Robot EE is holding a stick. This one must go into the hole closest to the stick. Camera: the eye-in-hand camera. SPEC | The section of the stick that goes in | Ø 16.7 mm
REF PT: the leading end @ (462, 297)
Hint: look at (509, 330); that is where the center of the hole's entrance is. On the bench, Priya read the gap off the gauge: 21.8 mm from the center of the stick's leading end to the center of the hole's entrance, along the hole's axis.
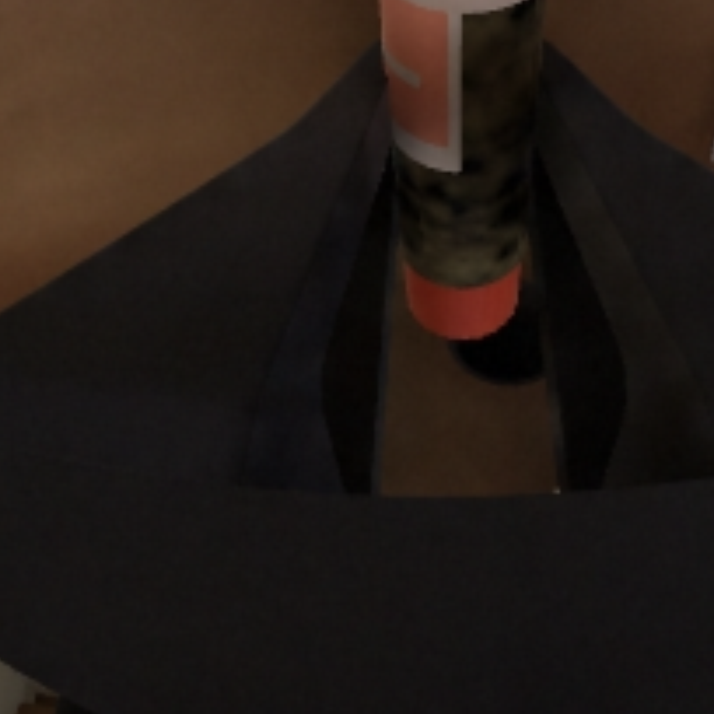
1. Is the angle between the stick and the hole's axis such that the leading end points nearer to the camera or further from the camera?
nearer

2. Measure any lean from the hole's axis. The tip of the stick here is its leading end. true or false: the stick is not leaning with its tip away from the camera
true

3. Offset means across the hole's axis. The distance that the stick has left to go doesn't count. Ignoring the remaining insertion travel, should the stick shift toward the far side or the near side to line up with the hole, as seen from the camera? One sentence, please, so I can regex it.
It should shift toward the far side.

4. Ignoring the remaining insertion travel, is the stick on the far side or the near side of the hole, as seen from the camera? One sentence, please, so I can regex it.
It is on the near side.

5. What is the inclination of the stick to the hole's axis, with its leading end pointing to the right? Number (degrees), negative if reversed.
0
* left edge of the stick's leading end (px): (407, 293)
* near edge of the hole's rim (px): (507, 380)
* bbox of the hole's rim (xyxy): [451, 283, 566, 380]
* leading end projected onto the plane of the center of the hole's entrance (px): (462, 357)
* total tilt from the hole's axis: 4°
